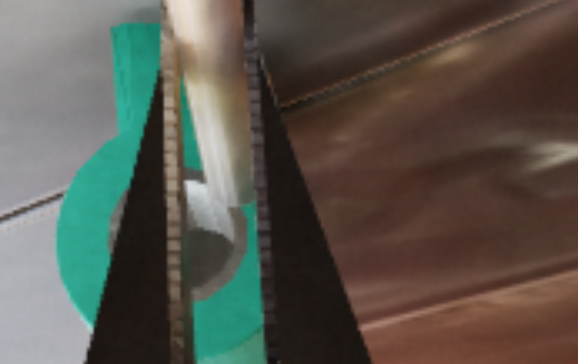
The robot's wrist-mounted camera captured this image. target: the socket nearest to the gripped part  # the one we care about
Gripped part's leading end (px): (236, 181)
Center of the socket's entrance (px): (177, 234)
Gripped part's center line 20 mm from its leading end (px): (218, 83)
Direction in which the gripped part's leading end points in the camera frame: [0.16, 0.47, 0.87]
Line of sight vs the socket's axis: 17°
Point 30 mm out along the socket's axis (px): (126, 115)
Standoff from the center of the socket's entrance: 0.38 cm
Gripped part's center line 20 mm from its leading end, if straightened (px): (211, 98)
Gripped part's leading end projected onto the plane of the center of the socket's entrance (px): (240, 194)
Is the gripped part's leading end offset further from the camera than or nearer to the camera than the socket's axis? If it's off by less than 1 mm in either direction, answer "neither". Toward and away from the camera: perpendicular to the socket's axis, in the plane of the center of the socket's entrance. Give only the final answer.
Further
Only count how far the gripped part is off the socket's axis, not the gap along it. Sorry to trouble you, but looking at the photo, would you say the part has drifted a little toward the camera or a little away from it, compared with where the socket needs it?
away
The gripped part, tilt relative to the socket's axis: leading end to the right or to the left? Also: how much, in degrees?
2° left
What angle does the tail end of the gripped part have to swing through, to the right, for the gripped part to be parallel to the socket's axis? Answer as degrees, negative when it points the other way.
-2
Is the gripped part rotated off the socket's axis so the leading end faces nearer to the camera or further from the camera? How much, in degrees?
3° nearer
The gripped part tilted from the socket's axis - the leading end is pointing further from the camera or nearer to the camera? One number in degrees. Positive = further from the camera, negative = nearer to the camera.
-3
